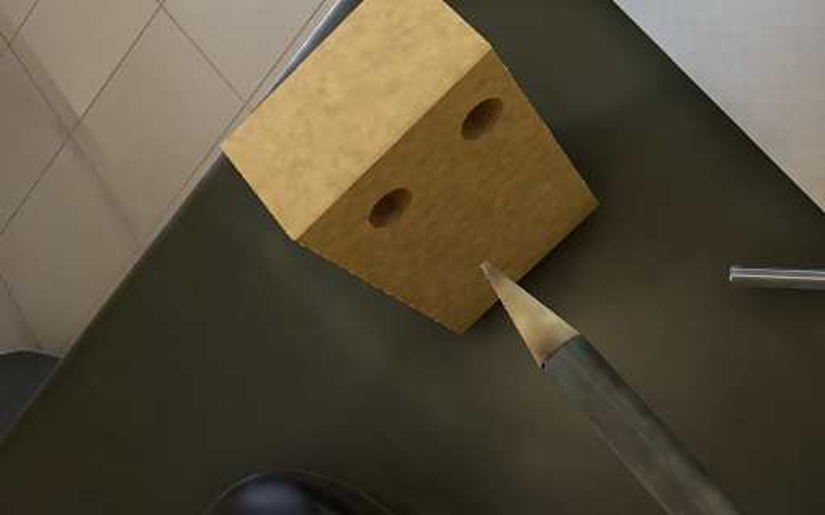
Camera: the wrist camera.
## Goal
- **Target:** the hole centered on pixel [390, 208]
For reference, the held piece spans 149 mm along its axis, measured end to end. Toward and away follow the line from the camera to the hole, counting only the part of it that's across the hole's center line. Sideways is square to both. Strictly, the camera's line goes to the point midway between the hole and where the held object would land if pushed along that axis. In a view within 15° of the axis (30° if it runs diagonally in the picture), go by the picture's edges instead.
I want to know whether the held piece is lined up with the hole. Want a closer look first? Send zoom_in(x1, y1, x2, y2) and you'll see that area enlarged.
zoom_in(240, 65, 690, 515)
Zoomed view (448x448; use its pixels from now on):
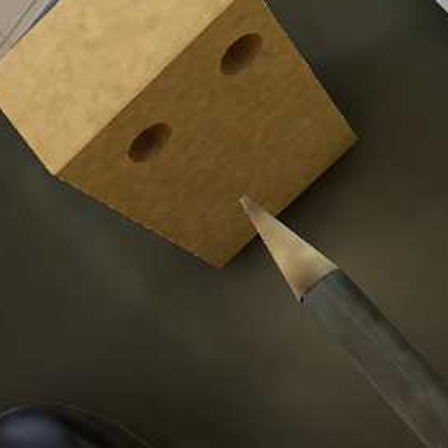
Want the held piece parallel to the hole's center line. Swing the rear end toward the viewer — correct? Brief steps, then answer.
If it were straight, the held piece would be seen about 65° from end-on
It's seen about 71° from end-on
Its rear end leans 71 - 65 = 6° away from the viewer, so its leading end points toward the viewer
So: Yes
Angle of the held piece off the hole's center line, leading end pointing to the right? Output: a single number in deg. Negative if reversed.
0
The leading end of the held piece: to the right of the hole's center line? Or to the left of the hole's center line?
Right
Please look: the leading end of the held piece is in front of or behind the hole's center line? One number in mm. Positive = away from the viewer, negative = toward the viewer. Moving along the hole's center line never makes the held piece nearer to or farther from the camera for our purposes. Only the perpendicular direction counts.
-5.1
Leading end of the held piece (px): x=242, y=197
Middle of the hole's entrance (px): x=150, y=142
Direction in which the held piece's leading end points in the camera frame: [-0.61, -0.70, 0.37]
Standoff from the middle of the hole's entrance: 19.3 mm
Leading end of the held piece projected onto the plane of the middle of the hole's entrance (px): x=162, y=108
